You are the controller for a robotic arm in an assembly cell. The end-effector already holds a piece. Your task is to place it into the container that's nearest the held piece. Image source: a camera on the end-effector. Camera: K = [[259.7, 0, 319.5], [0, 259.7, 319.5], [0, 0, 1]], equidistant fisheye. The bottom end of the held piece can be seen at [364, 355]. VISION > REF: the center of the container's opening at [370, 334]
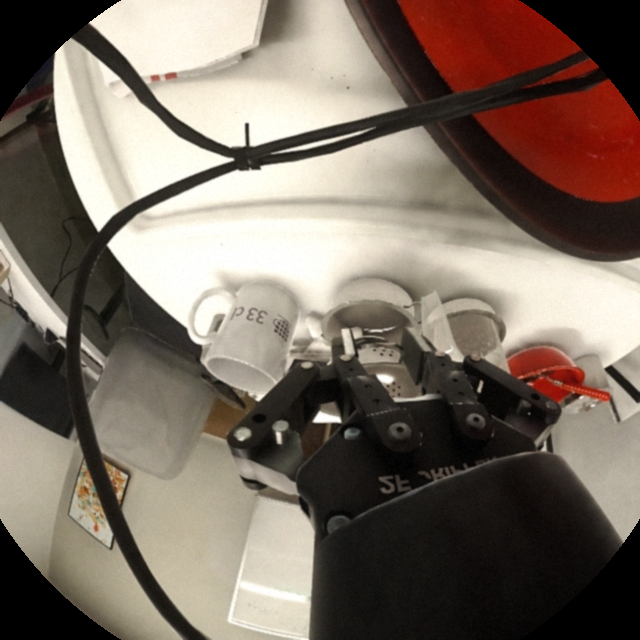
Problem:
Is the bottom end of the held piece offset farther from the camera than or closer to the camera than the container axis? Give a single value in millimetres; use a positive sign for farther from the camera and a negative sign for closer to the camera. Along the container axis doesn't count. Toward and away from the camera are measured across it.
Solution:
-12
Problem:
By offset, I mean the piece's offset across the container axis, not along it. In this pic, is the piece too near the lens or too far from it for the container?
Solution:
Too near
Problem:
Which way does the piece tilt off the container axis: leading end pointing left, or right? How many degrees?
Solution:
Left, 10.8°
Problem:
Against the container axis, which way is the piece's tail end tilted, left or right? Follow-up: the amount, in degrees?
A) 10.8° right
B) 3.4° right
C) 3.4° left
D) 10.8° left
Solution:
A
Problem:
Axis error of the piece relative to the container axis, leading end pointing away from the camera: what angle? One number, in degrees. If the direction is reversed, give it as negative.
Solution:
3.3
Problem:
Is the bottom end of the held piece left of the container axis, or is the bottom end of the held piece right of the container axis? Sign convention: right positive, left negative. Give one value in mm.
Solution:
-4
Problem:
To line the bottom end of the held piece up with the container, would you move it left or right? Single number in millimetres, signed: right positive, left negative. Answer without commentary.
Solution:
4
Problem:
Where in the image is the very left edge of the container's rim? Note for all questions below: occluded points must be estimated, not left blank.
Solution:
[325, 330]
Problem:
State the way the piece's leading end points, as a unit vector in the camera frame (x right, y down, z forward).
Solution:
[0.00, -0.74, 0.67]
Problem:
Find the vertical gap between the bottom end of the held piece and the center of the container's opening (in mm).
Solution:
33 mm
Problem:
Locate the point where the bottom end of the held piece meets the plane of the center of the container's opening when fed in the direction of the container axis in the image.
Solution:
[367, 326]
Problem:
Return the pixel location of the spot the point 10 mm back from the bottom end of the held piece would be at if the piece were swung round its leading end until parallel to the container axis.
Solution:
[362, 365]
